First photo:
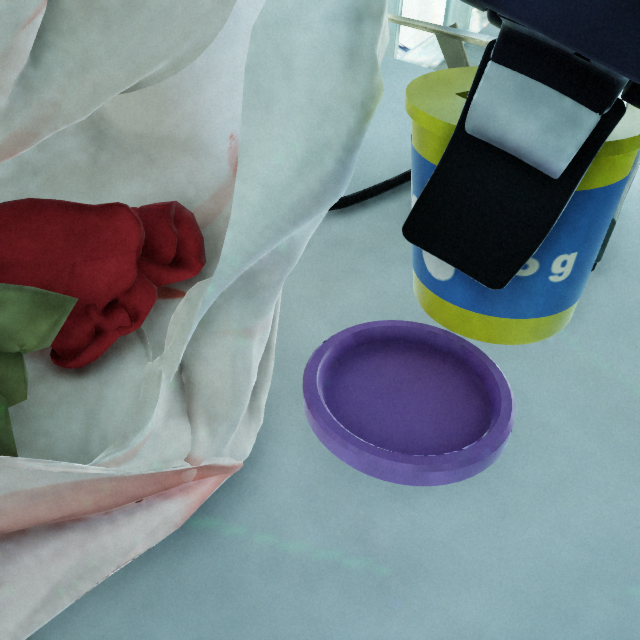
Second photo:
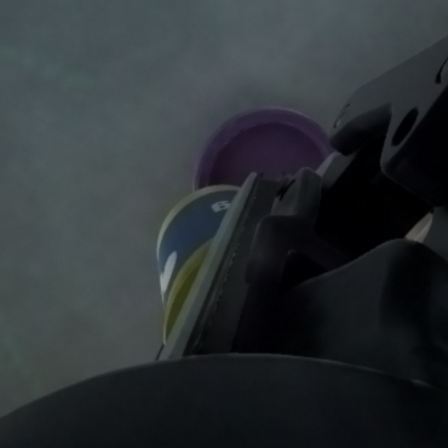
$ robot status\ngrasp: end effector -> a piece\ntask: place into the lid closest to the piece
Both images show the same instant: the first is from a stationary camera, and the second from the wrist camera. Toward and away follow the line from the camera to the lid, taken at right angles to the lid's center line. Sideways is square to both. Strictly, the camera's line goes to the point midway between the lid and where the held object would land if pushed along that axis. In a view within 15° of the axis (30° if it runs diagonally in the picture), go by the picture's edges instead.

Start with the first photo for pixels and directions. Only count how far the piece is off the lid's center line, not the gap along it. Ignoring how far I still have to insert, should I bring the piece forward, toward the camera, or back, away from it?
I should bring it forward.
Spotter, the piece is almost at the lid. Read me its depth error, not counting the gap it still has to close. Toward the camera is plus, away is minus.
-18.6 mm
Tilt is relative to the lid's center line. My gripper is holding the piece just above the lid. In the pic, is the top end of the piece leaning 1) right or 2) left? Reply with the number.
2
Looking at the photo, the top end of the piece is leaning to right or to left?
left
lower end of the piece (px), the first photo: (490, 297)
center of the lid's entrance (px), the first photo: (408, 382)
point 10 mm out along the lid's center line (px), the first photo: (413, 350)
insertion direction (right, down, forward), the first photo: [-0.05, 0.80, 0.60]
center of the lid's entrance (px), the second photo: (272, 187)
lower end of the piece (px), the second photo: (218, 244)
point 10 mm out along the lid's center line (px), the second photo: (280, 198)
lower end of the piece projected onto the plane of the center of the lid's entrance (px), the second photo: (209, 223)
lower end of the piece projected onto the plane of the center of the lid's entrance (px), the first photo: (476, 349)
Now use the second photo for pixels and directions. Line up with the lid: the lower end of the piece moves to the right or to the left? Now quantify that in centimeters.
right, 2.35 cm
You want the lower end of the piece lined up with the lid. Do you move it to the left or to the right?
right
